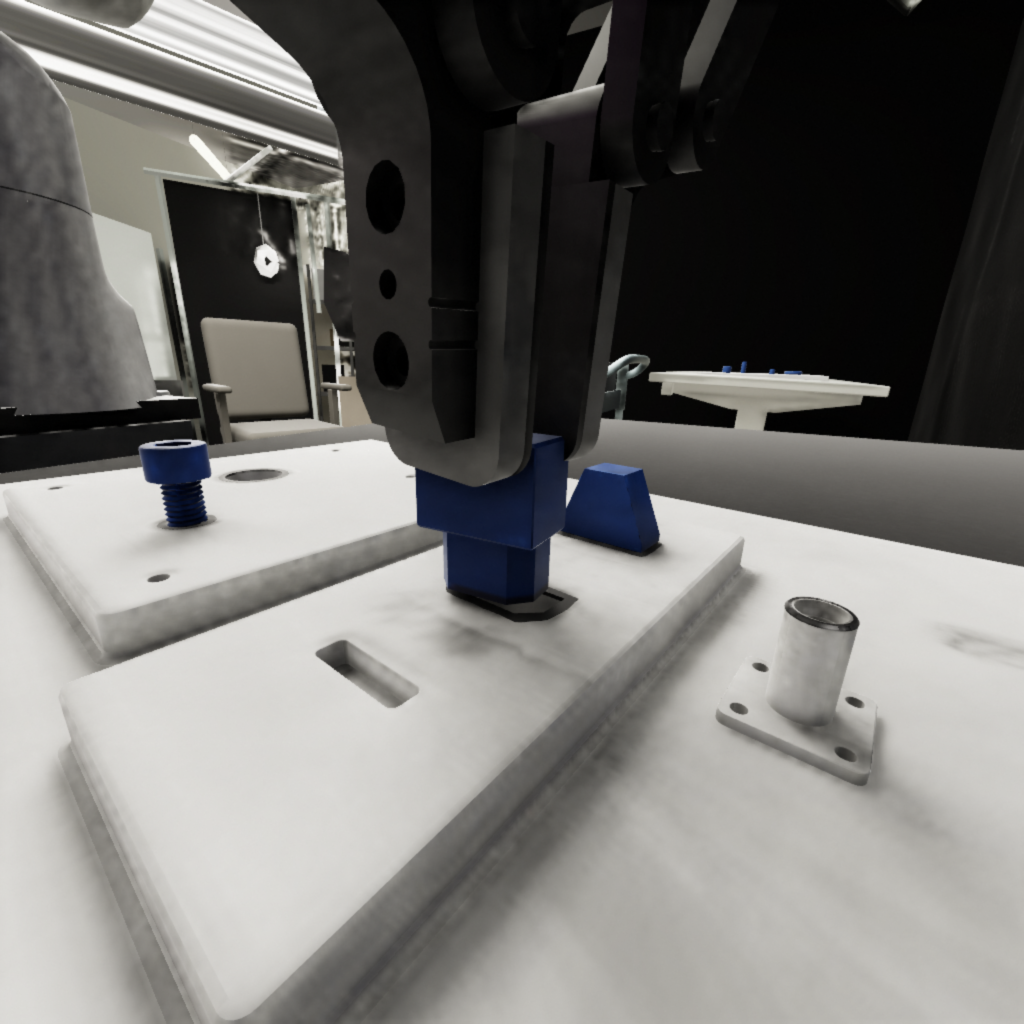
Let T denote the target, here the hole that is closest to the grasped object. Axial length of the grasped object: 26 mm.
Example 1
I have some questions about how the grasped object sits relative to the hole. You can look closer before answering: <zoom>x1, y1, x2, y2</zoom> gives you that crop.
<zoom>370, 450, 620, 700</zoom>
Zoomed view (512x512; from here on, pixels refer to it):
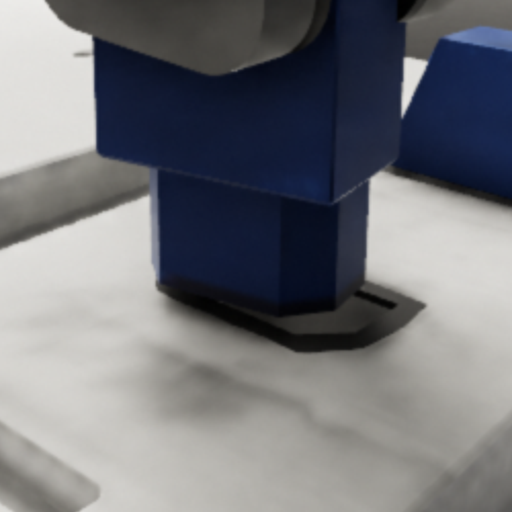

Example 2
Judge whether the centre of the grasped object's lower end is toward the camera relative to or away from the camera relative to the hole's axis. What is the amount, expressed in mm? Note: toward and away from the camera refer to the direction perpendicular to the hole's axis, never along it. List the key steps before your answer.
Leading end at (246, 279), hole at (277, 290)
Gap along the axis ≈ 2.1 mm
Pushed straight in, it lands at (246, 301)
Its miss has a component of 11.7 px toward the camera
Scale that way ≈ 5.53 px/mm
Offset = 11.7 / 5.53 = 2.1 mm
Answer: 2.1 mm toward

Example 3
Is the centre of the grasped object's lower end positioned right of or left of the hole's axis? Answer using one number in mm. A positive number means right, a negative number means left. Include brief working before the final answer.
Leading end at (246, 279), hole at (277, 290)
Gap along the axis ≈ 2.1 mm
Pushed straight in, it lands at (246, 301)
Its miss has a component of 31.2 px left
Scale that way ≈ 11.89 px/mm
Offset = 31.2 / 11.89 = 2.6 mm
Answer: -2.6
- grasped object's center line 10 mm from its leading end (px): (247, 164)
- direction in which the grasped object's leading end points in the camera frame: [-0.02, 0.96, 0.29]
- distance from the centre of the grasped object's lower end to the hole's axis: 3.4 mm
